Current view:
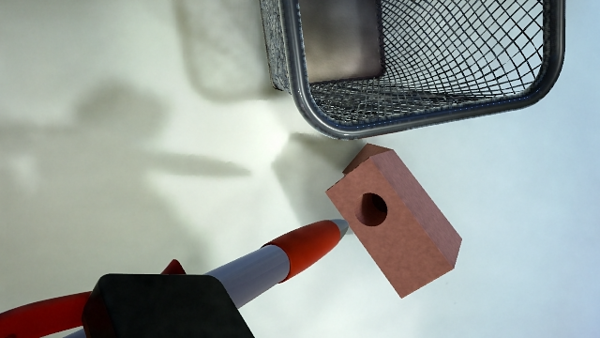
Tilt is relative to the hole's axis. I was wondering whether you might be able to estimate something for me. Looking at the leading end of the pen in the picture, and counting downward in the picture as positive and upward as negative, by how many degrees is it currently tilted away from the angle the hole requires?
+3°
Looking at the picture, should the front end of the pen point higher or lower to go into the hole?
higher
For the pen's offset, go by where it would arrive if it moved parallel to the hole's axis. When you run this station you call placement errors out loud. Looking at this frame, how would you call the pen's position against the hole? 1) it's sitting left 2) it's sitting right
1
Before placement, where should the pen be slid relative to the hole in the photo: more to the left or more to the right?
It should be slid more to the right.
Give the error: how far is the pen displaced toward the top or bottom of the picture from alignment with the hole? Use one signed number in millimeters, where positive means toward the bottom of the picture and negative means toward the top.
+1.3 mm
